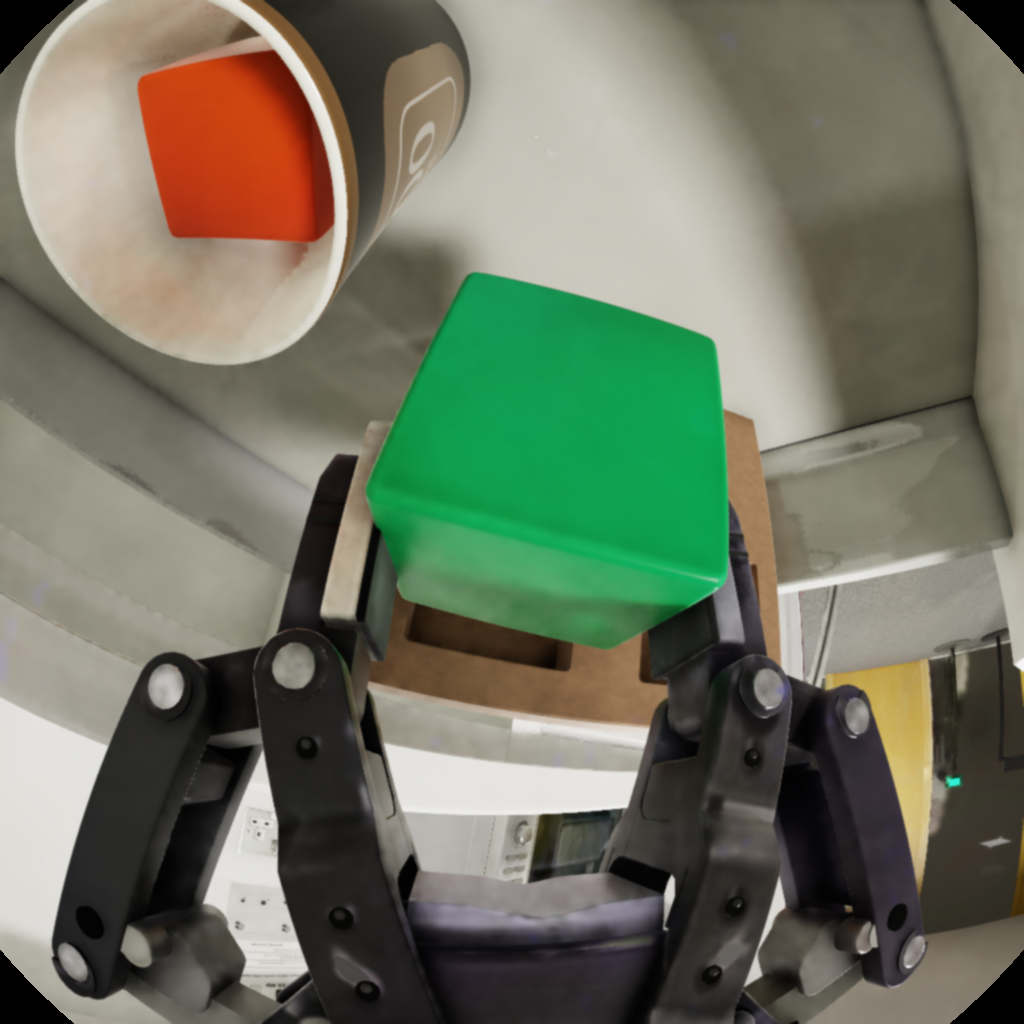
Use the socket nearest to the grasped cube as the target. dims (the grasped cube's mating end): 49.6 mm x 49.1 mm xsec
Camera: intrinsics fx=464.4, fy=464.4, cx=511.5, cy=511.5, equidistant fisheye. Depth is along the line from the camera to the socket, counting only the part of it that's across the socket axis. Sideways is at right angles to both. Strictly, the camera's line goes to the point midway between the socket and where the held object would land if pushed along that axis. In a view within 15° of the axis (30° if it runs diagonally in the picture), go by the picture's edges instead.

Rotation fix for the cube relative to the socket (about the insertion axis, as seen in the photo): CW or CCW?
CCW
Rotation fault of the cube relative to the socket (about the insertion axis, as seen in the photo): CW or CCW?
CW
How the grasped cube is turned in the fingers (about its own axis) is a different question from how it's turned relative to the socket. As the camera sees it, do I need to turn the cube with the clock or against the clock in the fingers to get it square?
against
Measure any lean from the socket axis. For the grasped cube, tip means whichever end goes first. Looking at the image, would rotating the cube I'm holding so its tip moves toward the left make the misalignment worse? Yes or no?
No
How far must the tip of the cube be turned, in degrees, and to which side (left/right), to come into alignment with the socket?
3 degrees, left
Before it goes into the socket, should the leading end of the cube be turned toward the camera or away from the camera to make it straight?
toward
